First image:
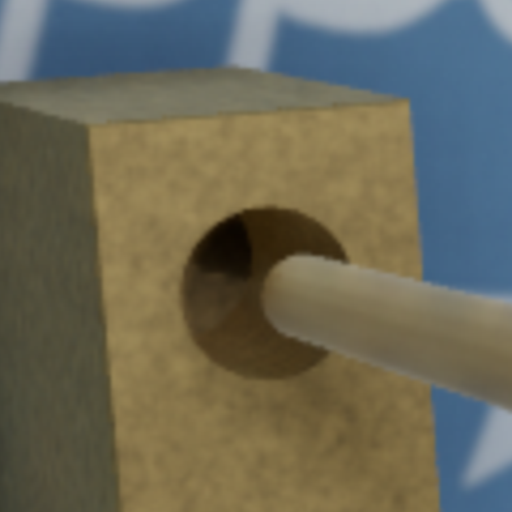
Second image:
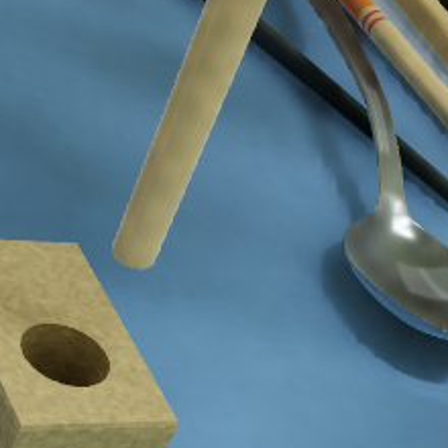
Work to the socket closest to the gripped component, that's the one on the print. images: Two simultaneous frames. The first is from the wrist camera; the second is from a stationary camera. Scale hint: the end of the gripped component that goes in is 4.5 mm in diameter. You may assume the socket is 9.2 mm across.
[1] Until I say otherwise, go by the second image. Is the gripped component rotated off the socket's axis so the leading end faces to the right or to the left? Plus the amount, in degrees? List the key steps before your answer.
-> Leading end at (131, 258)
10 mm back along its center line: (166, 171)
If it were straight, that would be at (170, 171)
The difference has a component of 3.4 px to the left
At about 11.26 px/mm, that's 3.4 / 11.26 = 0.3 mm
Its back end leans asin(0.3 / 10) = 2° that way, so its leading end points to the right
Answer: Right, 2°

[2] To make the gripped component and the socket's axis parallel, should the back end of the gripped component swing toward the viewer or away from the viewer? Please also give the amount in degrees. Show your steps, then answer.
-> If it were straight, the gripped component would be seen about 58° from end-on
It's seen about 57° from end-on
Its back end leans 58 - 57 = 1° toward the viewer, so its leading end points away from the viewer
Answer: Away, 1°
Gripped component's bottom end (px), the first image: (299, 295)
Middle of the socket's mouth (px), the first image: (268, 293)
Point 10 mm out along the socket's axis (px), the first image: (317, 311)
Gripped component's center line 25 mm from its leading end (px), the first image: (460, 341)
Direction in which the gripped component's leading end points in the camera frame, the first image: [-0.51, -0.11, 0.85]
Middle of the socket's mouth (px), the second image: (65, 354)
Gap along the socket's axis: 13.2 mm
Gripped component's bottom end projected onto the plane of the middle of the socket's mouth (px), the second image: (84, 363)
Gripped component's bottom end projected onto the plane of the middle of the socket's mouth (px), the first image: (236, 273)

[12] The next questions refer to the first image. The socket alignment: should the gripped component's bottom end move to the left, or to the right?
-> Right
